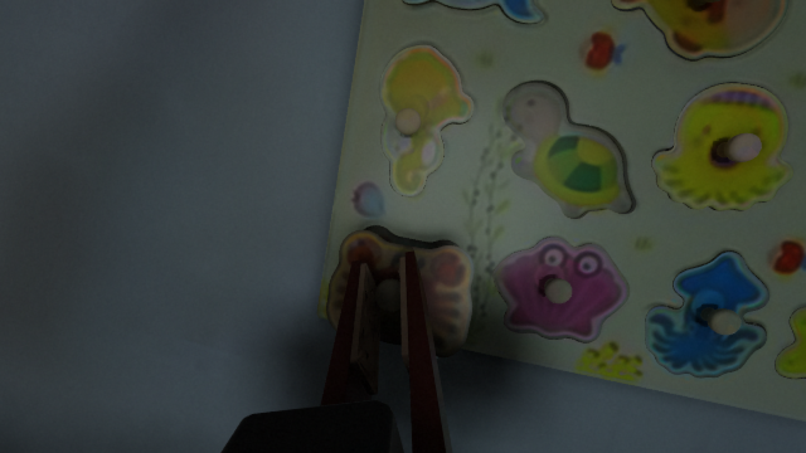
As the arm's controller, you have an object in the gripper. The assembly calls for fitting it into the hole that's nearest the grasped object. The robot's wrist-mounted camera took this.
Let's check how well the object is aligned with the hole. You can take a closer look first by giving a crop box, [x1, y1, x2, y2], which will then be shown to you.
[310, 190, 570, 450]
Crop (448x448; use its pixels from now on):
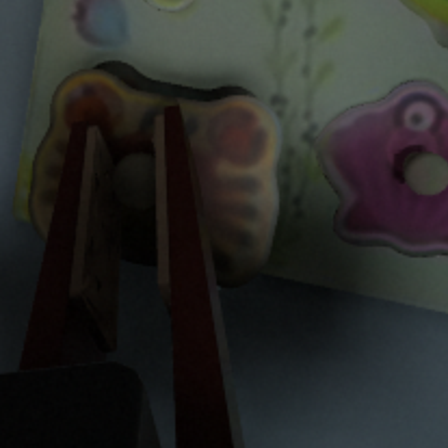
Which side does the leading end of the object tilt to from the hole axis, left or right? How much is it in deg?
7° right
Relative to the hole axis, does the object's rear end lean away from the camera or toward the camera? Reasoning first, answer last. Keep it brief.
Leading end at (156, 171)
10 mm back along its center line: (149, 174)
If it were straight, that would be at (151, 185)
The difference has a component of 9.3 px toward the camera
At about 4.24 px/mm, that's 9.3 / 4.24 = 2.2 mm
Its rear end leans asin(2.2 / 10) = 13° that way, so its leading end points away from the camera
=> Toward
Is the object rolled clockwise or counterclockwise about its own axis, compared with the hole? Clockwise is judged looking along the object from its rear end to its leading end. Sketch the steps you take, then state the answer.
Across its leading end, its midline runs from (138, 262) to (173, 82)
Matched to the hole, that would run from (134, 261) to (177, 83)
So it's rolled about 3° counterclockwise
=> Counterclockwise
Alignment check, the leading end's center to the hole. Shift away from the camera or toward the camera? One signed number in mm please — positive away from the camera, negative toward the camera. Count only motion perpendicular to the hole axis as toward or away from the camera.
3.0
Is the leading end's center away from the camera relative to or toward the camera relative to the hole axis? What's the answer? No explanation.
Toward
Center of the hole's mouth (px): (164, 143)
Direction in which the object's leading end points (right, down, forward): [0.14, 0.12, 0.98]
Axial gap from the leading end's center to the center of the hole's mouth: 34.9 mm
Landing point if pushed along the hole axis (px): (167, 134)
